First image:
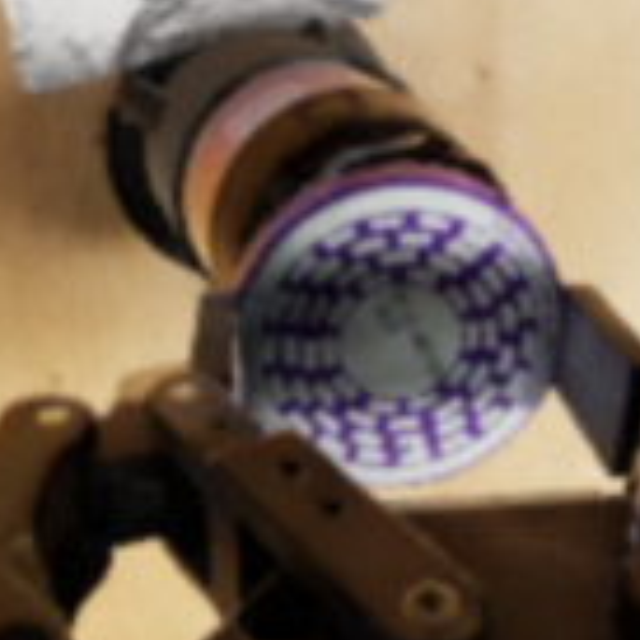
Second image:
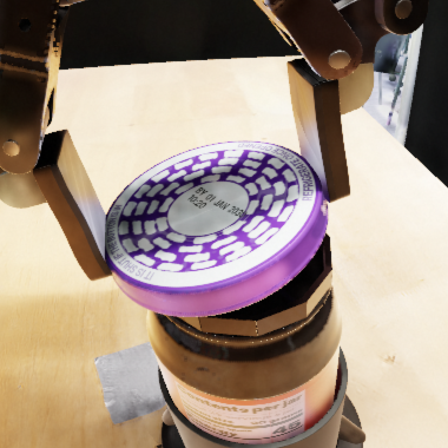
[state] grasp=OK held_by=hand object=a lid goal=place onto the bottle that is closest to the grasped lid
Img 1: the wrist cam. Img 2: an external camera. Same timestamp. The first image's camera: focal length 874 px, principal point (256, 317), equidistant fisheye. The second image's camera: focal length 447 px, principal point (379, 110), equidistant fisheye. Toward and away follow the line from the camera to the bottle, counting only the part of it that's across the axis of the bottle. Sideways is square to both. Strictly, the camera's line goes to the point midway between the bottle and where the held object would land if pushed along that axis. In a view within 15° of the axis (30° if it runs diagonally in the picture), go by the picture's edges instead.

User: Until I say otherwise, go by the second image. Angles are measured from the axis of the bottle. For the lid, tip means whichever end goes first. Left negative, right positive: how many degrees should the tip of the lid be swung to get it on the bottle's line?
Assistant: -12°
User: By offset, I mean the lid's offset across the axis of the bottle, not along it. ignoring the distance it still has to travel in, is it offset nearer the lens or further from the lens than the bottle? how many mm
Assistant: nearer the lens, 4.5 mm
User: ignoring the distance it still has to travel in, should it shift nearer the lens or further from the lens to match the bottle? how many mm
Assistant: further from the lens, 4.5 mm
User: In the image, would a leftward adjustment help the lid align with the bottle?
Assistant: No
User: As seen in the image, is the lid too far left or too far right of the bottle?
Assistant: Too far left
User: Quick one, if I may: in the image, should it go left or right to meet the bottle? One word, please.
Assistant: right
